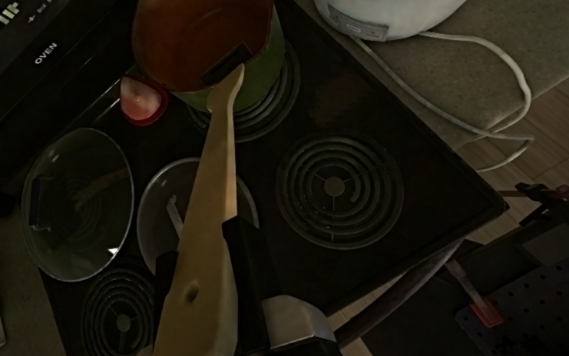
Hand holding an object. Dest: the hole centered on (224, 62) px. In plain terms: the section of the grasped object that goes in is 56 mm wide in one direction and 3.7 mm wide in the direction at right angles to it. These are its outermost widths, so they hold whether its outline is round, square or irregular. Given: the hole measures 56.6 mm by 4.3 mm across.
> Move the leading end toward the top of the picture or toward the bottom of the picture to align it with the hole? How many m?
0.004 m up
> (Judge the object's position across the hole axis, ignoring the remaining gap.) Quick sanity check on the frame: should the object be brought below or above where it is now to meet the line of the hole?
Above
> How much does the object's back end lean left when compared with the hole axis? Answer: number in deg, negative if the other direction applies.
-1.1
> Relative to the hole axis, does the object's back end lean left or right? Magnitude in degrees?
1.1° right
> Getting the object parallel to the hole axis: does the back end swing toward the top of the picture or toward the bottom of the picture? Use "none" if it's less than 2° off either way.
none
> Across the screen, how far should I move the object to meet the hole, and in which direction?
8 mm to the left
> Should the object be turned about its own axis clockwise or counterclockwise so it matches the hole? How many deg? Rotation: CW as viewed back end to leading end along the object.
3.2° clockwise
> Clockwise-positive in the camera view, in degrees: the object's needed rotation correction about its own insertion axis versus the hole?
3.2°
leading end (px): (226, 77)
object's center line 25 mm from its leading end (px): (225, 82)
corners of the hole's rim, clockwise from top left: (209, 72), (238, 49), (239, 51), (211, 74)
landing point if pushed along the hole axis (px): (229, 64)
